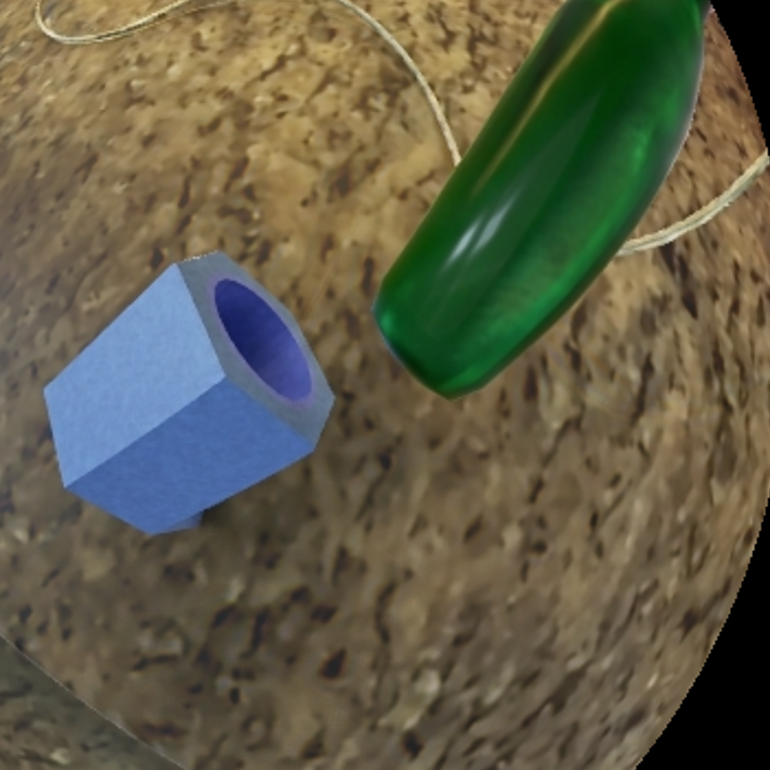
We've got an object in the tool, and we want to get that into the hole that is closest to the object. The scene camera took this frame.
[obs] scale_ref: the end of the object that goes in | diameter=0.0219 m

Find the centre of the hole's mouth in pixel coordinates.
(266, 337)
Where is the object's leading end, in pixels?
(404, 363)
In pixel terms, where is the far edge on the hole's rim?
(288, 328)
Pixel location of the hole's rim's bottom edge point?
(306, 398)
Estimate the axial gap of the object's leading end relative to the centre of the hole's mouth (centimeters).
1.86 cm
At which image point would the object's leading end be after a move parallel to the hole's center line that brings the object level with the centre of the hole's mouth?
(295, 435)
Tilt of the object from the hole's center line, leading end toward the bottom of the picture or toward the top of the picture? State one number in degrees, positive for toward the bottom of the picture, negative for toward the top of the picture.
9
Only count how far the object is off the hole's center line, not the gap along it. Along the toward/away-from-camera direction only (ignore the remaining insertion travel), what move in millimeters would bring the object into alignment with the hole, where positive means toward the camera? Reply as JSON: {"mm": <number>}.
{"mm": -11.5}
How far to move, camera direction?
11.5 mm away from the camera.
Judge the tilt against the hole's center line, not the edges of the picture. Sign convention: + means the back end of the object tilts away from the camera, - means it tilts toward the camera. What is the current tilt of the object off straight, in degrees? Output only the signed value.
+3
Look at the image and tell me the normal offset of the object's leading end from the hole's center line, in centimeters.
1.89 cm
